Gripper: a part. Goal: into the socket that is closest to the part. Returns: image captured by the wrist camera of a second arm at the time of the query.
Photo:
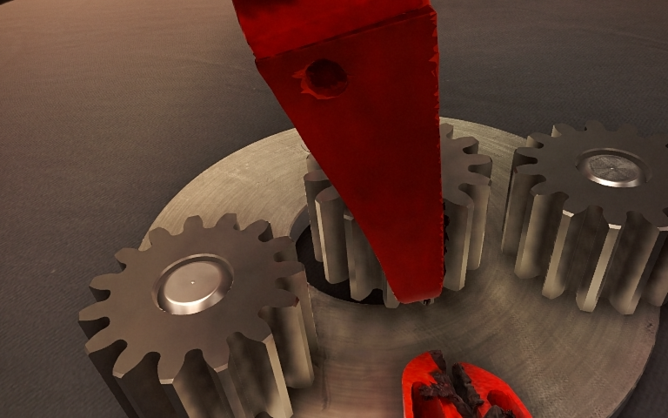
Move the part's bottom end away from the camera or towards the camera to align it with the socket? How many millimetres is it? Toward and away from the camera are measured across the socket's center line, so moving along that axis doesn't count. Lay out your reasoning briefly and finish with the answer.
Bottom at (396, 244), socket at (377, 233)
Gap along the axis ≈ 4.3 mm
Pushed straight in, it lands at (396, 256)
Its miss has a component of 23.2 px towards the camera
Scale that way ≈ 2.52 px/mm
Offset = 23.2 / 2.52 = 9.2 mm
Answer: Away, 9.2 mm
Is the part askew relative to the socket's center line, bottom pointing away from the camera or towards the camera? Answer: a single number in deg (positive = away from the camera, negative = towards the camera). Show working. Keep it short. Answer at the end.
If it were straight, the part would be seen about 47° from end-on
It's seen about 46° from end-on
Its top leans 47 - 46 = 1° towards the camera, so its bottom points away from the camera
Answer: 1
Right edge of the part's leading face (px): (480, 242)
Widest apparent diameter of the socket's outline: 184 px
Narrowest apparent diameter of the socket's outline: 123 px
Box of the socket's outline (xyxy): [288, 180, 471, 303]
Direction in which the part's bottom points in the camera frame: [0.08, 0.76, 0.64]
